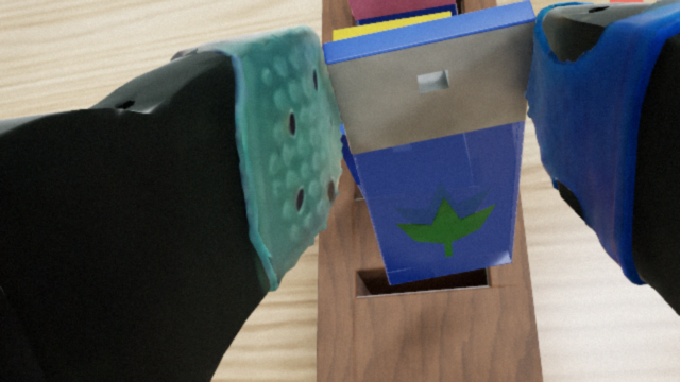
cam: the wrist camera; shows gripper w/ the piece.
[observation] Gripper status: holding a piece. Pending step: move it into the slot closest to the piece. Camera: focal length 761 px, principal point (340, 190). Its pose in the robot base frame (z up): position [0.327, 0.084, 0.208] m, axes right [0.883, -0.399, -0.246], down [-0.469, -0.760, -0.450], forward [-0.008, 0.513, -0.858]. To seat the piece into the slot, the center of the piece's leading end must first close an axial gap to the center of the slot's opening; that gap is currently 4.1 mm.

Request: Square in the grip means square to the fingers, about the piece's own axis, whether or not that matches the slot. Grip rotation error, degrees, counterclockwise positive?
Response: +7.3°
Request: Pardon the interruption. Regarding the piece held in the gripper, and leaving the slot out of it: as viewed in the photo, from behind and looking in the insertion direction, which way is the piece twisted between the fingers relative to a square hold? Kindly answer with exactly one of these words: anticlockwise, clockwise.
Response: anticlockwise
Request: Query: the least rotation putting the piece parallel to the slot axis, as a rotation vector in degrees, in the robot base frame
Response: [-1, -5, 0]
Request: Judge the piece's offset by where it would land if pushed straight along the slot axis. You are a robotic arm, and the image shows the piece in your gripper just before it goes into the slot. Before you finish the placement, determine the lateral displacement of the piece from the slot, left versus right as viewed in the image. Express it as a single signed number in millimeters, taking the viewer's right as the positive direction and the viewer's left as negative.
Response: +6.5 mm
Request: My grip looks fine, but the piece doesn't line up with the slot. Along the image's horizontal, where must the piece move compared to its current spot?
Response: To the left of it.
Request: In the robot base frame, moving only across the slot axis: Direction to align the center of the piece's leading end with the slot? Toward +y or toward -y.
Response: +y
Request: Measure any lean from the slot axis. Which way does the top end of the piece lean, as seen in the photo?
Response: Right
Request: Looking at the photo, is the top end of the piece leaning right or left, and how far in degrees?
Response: Right, 5.1°
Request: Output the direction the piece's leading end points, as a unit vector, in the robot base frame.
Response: [-0.09, 0.02, -1.00]
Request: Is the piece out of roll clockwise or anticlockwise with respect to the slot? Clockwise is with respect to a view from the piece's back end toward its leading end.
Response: Anticlockwise
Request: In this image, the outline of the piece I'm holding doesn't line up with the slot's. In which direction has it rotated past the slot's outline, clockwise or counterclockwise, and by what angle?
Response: Counterclockwise, 7.9°.
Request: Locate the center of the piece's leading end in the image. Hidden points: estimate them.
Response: (449, 267)
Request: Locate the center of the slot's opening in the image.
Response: (420, 277)
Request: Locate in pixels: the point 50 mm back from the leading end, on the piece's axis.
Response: (437, 142)
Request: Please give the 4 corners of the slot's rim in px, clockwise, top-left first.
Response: (354, 269), (486, 257), (489, 286), (355, 297)
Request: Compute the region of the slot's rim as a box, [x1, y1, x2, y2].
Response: [354, 257, 489, 297]
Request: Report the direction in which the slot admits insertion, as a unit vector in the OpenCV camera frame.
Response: [0.25, 0.45, 0.86]
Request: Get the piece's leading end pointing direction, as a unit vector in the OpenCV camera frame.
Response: [0.16, 0.47, 0.87]
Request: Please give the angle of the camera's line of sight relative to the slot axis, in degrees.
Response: 22.4°
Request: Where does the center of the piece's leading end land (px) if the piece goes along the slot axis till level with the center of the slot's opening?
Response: (451, 274)
